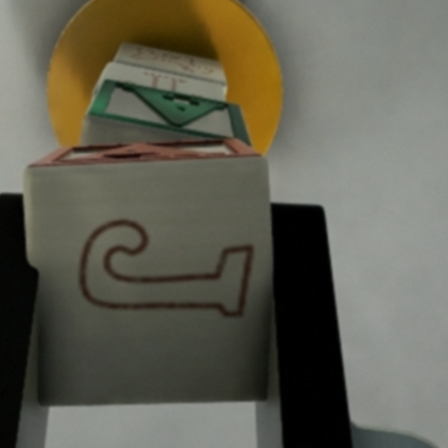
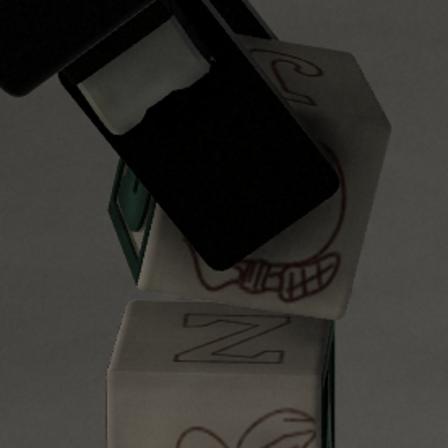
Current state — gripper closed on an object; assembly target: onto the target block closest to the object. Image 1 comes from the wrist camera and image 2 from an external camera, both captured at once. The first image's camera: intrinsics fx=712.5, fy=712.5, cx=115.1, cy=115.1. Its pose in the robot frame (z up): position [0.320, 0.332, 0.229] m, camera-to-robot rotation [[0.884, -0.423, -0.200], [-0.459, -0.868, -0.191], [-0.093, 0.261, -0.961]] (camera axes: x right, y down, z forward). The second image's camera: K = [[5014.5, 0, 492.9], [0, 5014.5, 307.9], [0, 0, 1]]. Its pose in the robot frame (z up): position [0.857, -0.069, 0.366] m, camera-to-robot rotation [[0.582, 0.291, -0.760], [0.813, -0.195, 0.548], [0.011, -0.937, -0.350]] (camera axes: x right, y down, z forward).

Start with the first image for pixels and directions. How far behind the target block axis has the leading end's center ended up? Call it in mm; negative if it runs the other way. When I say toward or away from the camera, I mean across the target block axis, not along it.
-0.3
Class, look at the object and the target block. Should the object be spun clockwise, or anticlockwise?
clockwise
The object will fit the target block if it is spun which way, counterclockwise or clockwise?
clockwise
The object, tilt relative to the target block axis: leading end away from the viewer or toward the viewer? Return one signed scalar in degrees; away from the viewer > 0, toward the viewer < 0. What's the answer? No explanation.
13
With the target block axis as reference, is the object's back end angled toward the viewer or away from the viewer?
Toward
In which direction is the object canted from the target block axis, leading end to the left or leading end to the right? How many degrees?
0°
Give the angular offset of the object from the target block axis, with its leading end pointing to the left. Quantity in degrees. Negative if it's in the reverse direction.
0
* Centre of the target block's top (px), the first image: [152, 210]
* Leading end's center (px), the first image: [152, 234]
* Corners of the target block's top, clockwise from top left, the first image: [83, 112], [256, 146], [218, 303], [56, 269]
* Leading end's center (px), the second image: [223, 267]
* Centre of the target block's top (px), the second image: [222, 336]
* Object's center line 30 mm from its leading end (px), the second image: [270, 71]
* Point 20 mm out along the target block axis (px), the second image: [221, 203]
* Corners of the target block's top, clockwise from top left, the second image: [125, 296], [336, 301], [322, 376], [103, 372]
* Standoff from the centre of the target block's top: 10.5 mm
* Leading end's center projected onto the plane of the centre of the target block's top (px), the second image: [224, 337]
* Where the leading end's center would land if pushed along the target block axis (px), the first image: [155, 209]
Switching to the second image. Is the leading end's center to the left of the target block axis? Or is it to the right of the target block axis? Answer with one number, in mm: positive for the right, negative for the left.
0.3
